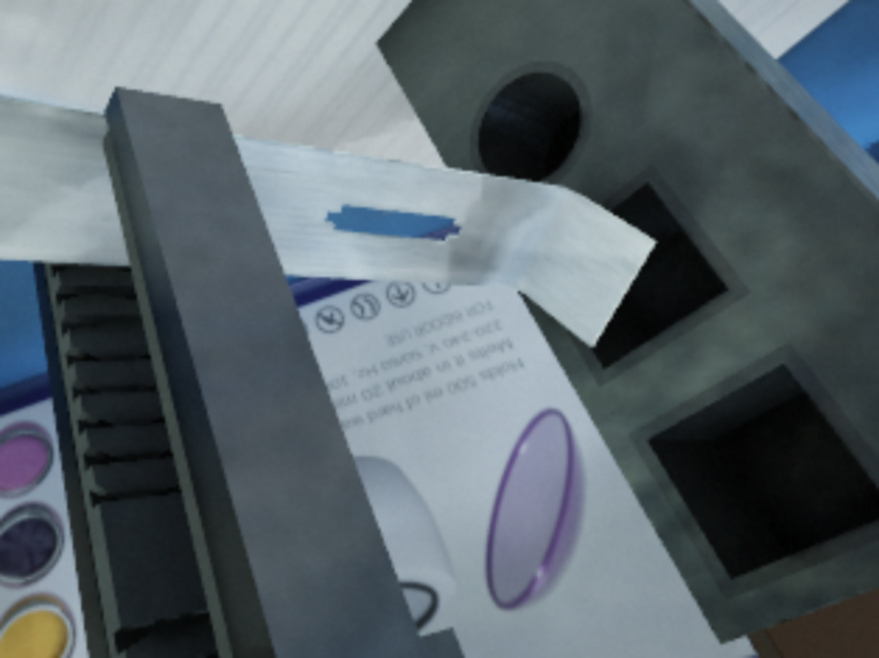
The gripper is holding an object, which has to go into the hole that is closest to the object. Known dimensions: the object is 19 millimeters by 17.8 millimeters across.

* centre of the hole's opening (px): (625, 276)
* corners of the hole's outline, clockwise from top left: (540, 265), (647, 181), (728, 289), (604, 369)
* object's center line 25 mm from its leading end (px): (469, 256)
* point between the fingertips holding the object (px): (120, 194)
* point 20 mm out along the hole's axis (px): (560, 260)
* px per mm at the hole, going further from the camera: 5.7
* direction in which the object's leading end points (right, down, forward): [0.86, 0.05, 0.52]
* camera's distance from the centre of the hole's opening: 15.0 cm
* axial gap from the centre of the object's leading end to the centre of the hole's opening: 12.8 mm
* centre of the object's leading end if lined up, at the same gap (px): (585, 266)
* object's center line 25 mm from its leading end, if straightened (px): (486, 242)
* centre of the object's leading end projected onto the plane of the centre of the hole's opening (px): (621, 275)
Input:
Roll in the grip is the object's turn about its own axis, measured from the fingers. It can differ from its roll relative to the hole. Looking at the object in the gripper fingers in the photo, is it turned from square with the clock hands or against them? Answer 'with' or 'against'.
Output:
against
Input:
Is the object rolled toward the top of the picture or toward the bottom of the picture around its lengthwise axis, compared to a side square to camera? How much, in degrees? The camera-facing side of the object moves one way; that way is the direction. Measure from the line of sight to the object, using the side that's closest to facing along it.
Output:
27.1° down
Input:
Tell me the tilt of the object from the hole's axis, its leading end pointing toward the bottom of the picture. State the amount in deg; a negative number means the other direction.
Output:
-5.8
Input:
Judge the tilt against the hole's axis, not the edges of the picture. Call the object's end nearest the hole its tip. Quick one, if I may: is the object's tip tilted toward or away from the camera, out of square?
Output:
Toward
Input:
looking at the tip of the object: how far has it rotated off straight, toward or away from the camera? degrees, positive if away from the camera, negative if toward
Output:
-5.3°
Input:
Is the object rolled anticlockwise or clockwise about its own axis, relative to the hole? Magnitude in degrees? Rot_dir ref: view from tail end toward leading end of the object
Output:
21.3° anticlockwise
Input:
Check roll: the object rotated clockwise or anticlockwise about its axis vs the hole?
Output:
anticlockwise
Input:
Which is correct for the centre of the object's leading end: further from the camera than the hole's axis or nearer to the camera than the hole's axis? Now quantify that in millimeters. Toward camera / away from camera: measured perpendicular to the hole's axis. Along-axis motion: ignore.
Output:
0.8 mm further
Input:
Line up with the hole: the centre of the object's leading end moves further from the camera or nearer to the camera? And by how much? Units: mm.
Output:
0.8 mm nearer
